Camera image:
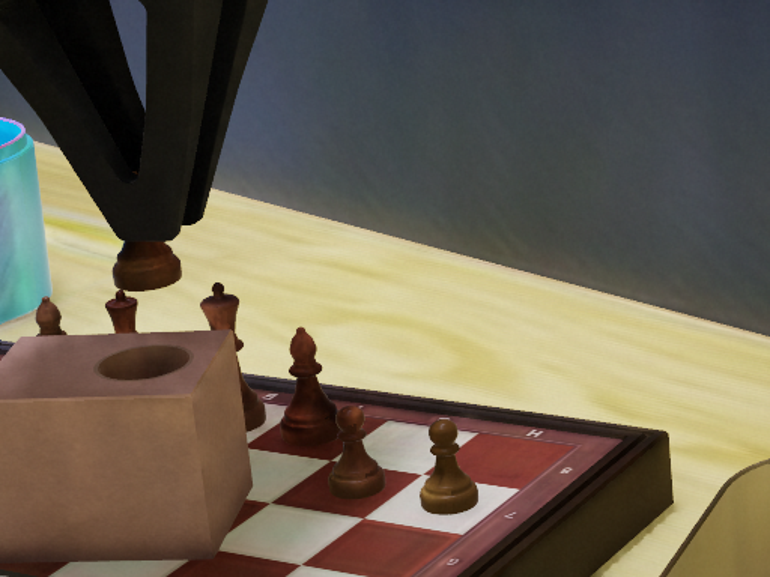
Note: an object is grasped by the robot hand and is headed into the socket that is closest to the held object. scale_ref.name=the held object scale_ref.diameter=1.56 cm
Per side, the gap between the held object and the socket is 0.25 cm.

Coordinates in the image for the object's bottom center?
(148, 280)

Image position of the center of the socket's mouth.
(143, 362)

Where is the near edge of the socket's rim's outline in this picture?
(145, 378)

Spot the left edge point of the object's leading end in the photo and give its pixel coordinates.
(114, 285)

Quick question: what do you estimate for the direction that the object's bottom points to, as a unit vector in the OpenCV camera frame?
[0.11, 0.94, 0.31]

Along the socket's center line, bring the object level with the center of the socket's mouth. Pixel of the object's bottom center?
(157, 344)

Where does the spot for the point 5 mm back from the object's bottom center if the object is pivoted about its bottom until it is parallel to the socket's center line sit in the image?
(145, 260)

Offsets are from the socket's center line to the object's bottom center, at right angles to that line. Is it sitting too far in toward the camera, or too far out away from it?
Too far out away from it

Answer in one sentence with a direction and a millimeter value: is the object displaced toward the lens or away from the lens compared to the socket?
It is displaced 11 mm away from the lens.

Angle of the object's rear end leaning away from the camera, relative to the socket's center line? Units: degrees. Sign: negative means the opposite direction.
1
